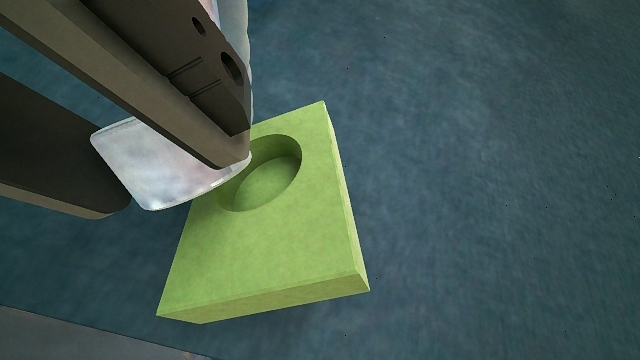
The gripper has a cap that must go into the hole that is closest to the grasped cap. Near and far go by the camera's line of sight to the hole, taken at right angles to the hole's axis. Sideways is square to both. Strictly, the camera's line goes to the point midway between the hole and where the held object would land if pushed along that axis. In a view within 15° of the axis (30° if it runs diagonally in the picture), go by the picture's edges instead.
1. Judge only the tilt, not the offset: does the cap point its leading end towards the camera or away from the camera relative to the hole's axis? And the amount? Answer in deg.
Towards, 20 degrees
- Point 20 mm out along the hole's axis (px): [219, 123]
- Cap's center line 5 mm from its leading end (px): [194, 165]
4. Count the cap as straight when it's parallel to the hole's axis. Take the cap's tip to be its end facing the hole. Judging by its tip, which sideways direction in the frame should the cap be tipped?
Right
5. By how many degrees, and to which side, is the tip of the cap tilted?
15° to the left
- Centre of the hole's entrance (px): [256, 168]
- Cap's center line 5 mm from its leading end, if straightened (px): [191, 169]
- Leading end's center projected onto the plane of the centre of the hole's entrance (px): [220, 195]
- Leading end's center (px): [202, 180]
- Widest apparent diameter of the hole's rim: 102 px
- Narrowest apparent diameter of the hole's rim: 61 px
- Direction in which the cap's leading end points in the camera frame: [0.32, 0.86, 0.40]
